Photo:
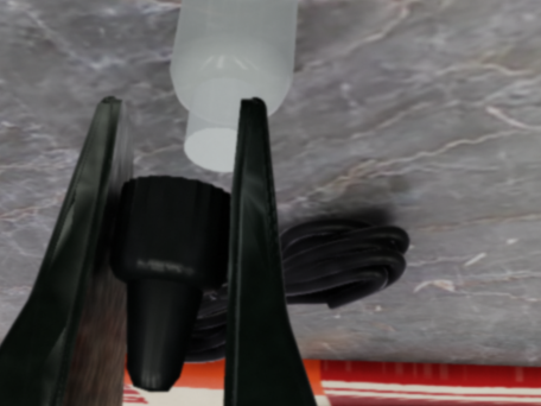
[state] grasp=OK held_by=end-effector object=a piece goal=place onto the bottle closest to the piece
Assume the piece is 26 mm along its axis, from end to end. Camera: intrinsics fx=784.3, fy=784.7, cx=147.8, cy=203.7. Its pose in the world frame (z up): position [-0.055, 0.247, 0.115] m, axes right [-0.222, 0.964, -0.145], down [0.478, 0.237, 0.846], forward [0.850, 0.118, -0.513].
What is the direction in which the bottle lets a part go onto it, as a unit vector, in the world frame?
[0.00, 0.00, -1.00]

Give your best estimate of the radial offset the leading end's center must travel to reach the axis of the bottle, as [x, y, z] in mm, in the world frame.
[8.8, 7.3, 0.0]

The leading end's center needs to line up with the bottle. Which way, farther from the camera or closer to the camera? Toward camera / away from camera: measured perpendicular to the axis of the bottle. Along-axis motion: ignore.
Farther

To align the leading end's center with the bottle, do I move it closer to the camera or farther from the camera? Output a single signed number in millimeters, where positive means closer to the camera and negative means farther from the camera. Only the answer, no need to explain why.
-10.2

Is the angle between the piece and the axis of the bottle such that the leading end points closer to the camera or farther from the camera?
Closer

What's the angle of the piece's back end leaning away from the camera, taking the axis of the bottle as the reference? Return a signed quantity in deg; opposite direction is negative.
14.2

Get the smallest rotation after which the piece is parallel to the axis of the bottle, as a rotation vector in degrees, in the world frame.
[3, -14, 0]

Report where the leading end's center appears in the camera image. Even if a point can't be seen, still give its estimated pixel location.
[178, 195]

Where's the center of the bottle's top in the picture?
[221, 150]

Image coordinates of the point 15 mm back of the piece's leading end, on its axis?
[162, 305]

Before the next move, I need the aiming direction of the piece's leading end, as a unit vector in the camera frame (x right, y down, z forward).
[0.14, -0.95, 0.29]

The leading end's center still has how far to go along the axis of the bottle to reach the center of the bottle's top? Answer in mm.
15.3 mm

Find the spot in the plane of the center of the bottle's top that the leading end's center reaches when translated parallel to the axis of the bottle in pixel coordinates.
[191, 105]

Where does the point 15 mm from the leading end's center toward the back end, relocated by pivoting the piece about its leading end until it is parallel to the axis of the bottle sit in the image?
[163, 297]
